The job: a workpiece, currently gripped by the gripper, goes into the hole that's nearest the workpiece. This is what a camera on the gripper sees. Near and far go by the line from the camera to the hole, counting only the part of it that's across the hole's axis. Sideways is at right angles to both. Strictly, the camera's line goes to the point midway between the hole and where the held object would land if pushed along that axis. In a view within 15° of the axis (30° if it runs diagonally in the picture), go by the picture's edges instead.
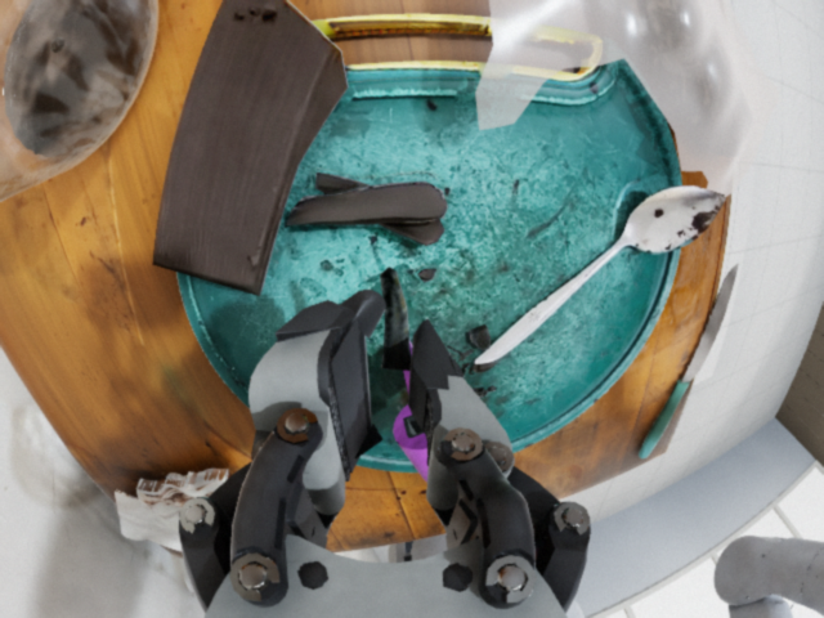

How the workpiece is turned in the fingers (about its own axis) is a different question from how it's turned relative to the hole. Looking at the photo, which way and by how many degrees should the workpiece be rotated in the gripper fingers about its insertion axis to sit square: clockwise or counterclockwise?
counterclockwise, 6°
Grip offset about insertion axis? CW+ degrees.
+6°
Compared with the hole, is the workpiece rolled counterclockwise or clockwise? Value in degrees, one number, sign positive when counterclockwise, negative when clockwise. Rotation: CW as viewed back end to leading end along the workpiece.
-16
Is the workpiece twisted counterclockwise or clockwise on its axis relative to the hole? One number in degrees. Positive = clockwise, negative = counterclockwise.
16
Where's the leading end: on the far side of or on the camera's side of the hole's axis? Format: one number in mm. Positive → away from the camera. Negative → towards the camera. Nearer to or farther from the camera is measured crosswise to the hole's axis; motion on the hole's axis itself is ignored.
0.4
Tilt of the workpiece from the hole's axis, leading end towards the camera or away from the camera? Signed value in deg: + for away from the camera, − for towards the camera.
11
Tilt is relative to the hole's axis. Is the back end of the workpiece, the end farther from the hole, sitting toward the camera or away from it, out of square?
Toward the camera
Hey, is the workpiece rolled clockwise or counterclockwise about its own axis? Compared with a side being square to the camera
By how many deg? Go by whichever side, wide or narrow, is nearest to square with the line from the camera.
9° clockwise
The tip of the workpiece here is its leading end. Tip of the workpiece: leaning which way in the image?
Left
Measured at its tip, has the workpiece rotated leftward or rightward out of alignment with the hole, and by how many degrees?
Leftward, 18°
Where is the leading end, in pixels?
[396, 366]
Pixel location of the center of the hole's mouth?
[426, 420]
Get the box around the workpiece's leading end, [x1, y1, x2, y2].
[381, 360, 411, 372]
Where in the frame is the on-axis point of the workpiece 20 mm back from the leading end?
[393, 322]
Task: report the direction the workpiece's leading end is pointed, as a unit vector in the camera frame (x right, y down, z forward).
[0.02, 0.82, 0.57]
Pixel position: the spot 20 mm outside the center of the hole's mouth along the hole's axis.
[407, 387]
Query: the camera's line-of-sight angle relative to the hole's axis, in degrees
45
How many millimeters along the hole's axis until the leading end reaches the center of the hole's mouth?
30.4 mm
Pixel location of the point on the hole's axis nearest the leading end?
[396, 367]
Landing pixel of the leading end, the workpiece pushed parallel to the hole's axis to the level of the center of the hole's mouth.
[426, 419]
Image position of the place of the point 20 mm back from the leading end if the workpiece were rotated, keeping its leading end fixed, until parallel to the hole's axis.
[372, 323]
